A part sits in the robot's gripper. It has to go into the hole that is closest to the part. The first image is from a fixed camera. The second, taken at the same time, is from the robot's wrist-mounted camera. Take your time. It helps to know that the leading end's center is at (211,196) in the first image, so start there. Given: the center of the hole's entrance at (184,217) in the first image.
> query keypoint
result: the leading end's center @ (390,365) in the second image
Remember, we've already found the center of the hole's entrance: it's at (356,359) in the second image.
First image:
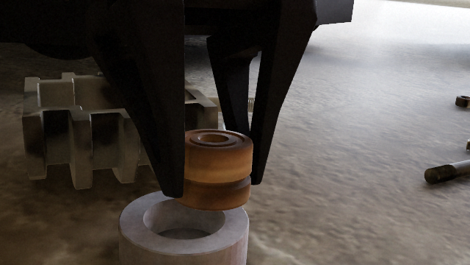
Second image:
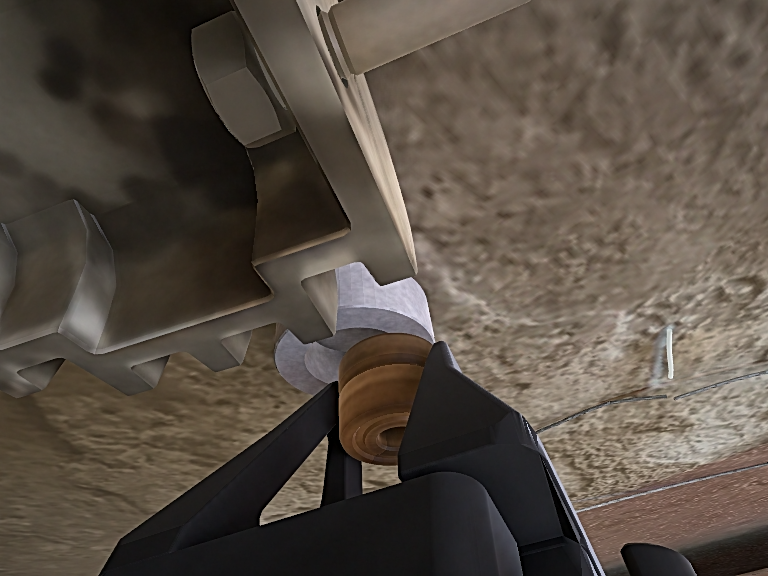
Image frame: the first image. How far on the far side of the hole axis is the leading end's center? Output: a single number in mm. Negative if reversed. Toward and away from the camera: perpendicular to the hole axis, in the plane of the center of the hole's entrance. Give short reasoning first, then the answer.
The first image: leading end at (211,196), hole at (184,217)
The second image: leading end at (390,365), hole at (356,359)
Let g be the gap along the axis, d the offset away from the first image's camera, and s the offset to the right in the first image
s ≈ 11.0 mm
In the first image it looks 8.8 mm out along the axis: 0.87 g + 0.5 d - 0.02 s = 8.8
In the second image it looks 2.7 mm out along the axis: 0.82 g - 0.57 d - 0.01 s = 2.7
Solving: g = 7.2 mm, d = 5.5 mm
Final answer: +5.5

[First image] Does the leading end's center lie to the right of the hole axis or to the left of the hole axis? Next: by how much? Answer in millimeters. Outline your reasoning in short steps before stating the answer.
Leading end at (211,196), hole at (184,217)
Gap along the axis ≈ 7.2 mm
Pushed straight in, it lands at (210,211)
Its miss has a component of 25.5 px to the right
Scale that way ≈ 2.32 px/mm
Offset = 25.5 / 2.32 = 11.0 mm
Final answer: right, 11.0 mm

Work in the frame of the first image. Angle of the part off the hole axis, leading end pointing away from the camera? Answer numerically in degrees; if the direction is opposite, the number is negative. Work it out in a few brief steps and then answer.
Leading end at (211,196)
20 mm back along its center line: (213,152)
If it were straight, that would be at (213,153)
The difference has a component of 1.5 px further from the camera
At about 0.9 px/mm, that's 1.5 / 0.9 = 1.7 mm
Its rear end leans asin(1.7 / 20) = 5° that way, so its leading end points nearer to the camera
Final answer: -5

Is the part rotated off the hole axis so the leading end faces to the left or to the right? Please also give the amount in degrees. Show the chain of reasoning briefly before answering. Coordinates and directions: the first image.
Leading end at (211,196)
20 mm back along its center line: (213,152)
If it were straight, that would be at (213,153)
The difference has a component of 0.3 px to the left
At about 2.38 px/mm, that's 0.3 / 2.38 = 0.1 mm
Its rear end leans asin(0.1 / 20) = 0° that way
Final answer: 0°

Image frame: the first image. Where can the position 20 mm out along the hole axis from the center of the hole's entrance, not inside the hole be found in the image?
(185,174)

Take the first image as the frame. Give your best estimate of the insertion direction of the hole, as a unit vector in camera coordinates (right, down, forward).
[-0.06, 0.94, 0.33]

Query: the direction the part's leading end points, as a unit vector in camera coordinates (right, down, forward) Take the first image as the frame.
[-0.05, 0.97, 0.26]

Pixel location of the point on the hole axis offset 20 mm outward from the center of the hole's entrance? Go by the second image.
(359,412)

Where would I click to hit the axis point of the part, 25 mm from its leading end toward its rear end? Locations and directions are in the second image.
(398,435)

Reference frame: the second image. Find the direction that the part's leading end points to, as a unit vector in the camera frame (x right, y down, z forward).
[-0.08, -0.67, 0.74]

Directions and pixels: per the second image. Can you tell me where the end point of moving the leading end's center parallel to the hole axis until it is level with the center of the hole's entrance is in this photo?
(388,347)
